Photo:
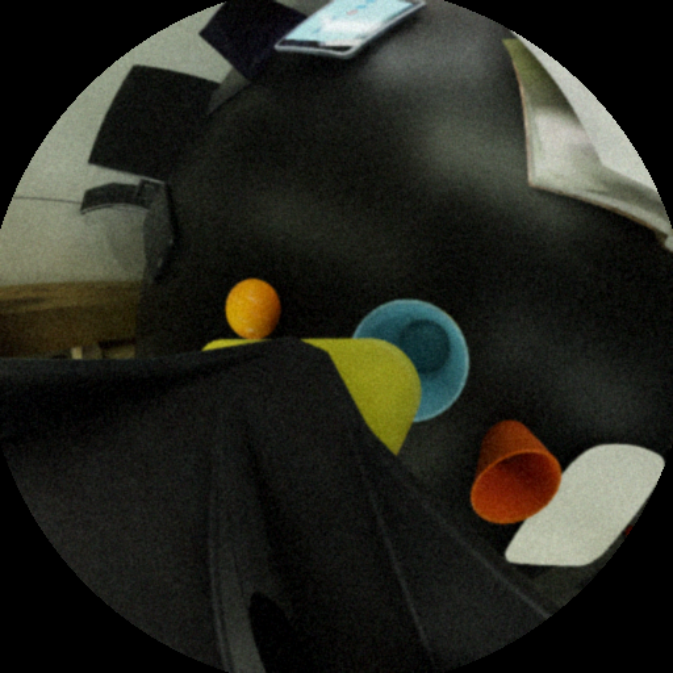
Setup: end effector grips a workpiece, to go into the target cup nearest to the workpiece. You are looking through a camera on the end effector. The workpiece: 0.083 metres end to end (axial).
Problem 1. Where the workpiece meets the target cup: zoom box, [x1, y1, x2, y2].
[280, 220, 560, 500]
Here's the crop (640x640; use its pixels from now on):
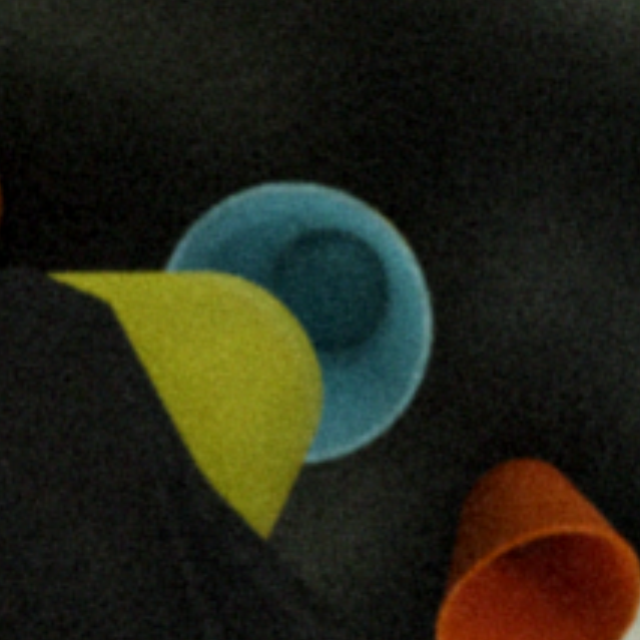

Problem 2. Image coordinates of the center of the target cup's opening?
(287,329)

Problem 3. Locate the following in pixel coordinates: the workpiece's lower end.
(216,383)

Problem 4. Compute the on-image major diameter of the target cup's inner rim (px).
266

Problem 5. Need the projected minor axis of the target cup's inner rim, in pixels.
254

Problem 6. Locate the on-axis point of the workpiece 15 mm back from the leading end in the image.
(184,403)

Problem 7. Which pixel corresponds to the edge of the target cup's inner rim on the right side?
(423,339)

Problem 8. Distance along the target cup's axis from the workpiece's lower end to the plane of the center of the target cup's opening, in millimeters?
Can't tell exactly from this far: probably 17 to 33 mm. A closer look would settle it.

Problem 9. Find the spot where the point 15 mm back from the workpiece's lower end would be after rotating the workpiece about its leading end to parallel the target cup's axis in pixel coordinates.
(193,401)

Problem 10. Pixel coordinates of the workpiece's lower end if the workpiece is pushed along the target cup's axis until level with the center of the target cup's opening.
(243,360)

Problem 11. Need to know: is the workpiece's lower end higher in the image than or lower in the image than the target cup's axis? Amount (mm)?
9.9 mm lower

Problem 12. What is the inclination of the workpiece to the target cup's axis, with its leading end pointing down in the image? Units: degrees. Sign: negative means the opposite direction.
-3

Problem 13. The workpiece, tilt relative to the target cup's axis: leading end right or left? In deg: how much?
9° right
